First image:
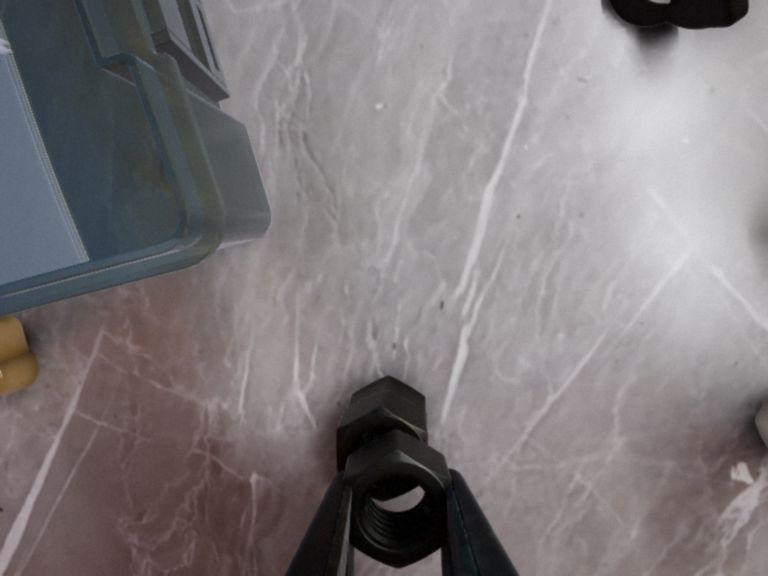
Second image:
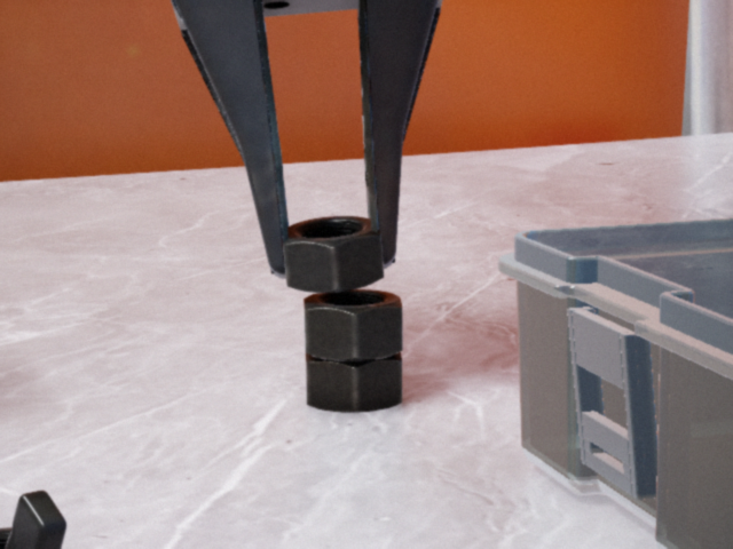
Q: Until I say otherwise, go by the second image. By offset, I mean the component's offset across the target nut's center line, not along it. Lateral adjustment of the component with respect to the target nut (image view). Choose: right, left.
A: Right
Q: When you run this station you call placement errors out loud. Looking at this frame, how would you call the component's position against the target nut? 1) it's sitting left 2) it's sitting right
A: 1
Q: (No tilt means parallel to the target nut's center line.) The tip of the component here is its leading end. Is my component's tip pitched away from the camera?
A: Yes.
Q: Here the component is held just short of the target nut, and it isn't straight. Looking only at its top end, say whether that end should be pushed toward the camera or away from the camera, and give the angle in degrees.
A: Away from the camera, 6°
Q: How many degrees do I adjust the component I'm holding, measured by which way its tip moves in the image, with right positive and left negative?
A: -4°
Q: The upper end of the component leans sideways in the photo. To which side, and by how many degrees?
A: Left, 4°
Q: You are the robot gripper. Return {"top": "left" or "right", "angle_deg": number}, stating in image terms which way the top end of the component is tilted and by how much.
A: {"top": "left", "angle_deg": 4}
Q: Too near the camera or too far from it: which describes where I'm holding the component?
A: Too far from it.
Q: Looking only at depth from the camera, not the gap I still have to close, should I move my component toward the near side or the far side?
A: Toward the near side.
